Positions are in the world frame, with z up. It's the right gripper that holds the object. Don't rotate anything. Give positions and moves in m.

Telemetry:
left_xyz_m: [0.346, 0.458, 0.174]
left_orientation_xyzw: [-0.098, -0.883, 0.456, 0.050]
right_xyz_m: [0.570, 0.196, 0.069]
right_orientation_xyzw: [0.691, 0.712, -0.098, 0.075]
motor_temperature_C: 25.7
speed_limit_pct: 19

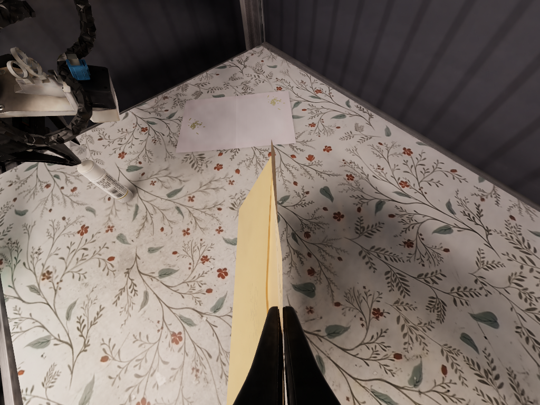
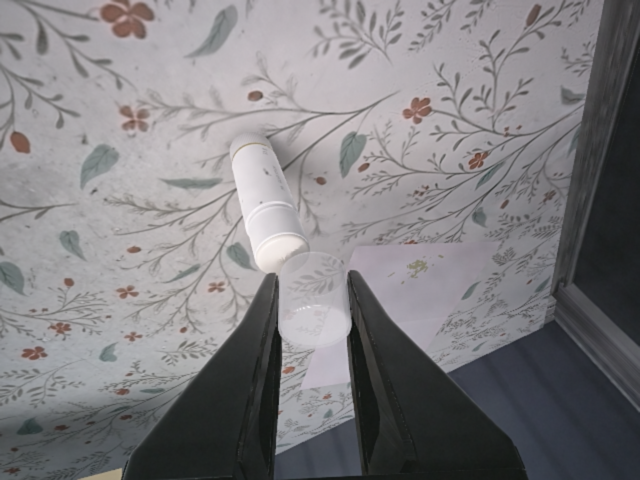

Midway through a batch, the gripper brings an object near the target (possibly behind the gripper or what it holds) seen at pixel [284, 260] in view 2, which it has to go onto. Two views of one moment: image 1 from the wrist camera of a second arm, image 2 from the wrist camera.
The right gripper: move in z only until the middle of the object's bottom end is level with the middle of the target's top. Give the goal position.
[0.570, 0.196, 0.058]

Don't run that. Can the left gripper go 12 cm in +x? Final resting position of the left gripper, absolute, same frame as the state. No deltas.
[0.466, 0.458, 0.174]
